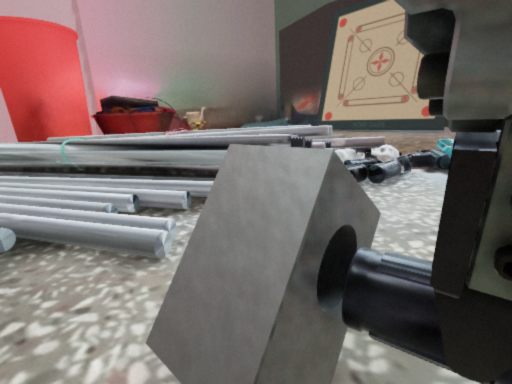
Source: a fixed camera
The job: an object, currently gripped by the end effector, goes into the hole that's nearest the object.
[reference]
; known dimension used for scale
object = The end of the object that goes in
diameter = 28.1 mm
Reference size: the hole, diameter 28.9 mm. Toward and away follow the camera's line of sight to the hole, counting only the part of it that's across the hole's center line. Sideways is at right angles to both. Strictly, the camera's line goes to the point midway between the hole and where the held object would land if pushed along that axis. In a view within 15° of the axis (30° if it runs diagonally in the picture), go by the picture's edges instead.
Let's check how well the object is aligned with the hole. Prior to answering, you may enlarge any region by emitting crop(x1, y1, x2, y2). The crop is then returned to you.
crop(300, 194, 490, 384)
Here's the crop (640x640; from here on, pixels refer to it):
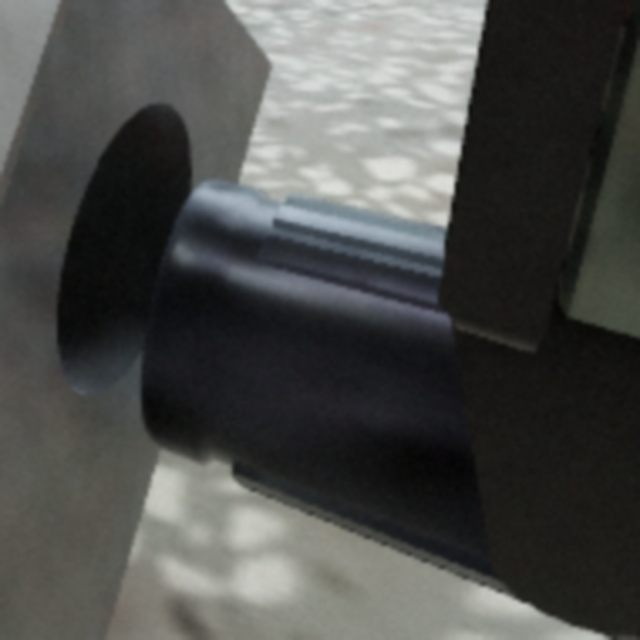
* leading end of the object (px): (187, 309)
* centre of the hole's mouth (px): (131, 247)
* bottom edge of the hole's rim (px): (87, 395)
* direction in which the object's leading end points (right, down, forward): [-0.79, -0.11, 0.60]
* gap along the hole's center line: 3.3 mm
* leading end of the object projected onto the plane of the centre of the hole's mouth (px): (157, 297)
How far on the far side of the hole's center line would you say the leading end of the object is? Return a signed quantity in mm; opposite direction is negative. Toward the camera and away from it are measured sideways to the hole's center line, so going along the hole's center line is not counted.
10.8
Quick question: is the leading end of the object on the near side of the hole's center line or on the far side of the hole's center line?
far side
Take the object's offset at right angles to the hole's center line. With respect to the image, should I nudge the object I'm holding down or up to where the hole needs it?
up
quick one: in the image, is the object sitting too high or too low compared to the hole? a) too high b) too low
b
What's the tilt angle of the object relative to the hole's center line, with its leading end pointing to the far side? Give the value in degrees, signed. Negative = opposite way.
-4
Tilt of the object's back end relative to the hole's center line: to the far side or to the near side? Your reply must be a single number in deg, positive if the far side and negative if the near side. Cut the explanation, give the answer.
4
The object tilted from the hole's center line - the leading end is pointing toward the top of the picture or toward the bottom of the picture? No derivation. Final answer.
down
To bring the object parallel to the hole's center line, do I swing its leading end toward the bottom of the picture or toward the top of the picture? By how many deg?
4 deg up
